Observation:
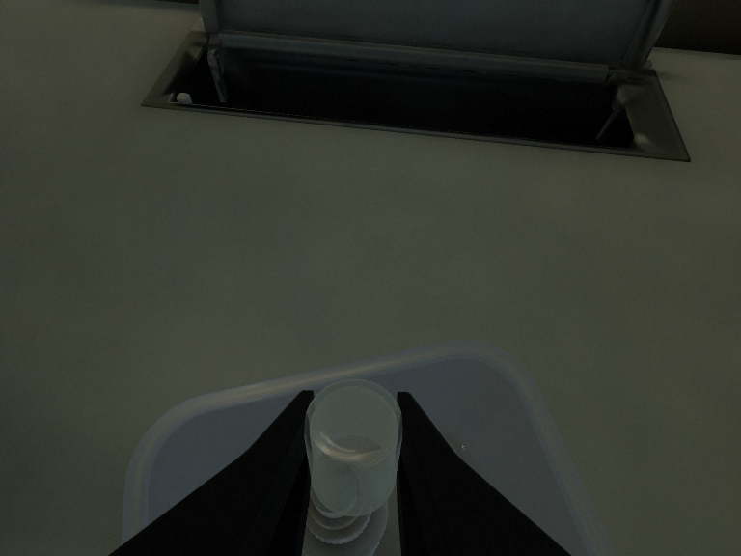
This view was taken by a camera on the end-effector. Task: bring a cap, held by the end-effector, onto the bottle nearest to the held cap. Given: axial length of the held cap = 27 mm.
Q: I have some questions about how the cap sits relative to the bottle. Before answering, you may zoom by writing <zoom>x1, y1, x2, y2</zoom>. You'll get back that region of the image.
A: <zoom>280, 390, 420, 530</zoom>
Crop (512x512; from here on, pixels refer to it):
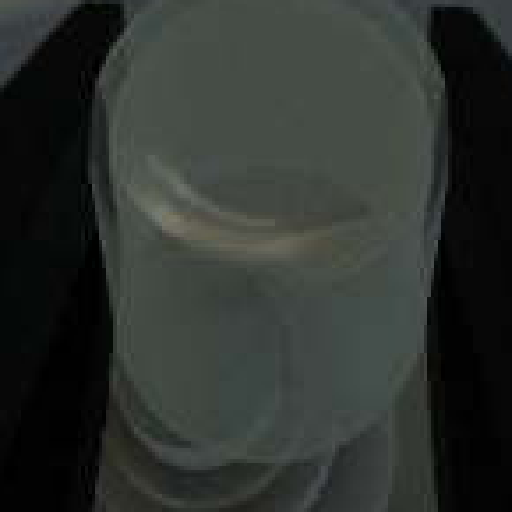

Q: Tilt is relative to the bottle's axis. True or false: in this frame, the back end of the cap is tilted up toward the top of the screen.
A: True

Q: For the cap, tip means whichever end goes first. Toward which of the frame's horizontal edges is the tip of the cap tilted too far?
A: Toward the bottom edge

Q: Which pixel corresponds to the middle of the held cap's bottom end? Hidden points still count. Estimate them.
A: (270, 299)

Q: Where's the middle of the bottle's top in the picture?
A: (194, 347)

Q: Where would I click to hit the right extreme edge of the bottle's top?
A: (284, 347)

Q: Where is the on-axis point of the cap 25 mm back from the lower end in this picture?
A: (271, 123)

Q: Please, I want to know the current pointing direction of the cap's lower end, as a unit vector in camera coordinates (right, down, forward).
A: [-0.03, 0.71, 0.70]

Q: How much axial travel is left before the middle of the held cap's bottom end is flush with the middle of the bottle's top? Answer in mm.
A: Hard to tell when looking along the axis: roughly 11 to 26 mm. A look from the side would settle it.

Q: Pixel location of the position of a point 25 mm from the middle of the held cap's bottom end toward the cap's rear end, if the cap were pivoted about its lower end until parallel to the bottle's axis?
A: (267, 207)

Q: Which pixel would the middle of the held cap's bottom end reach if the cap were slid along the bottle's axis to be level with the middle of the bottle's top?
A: (271, 337)
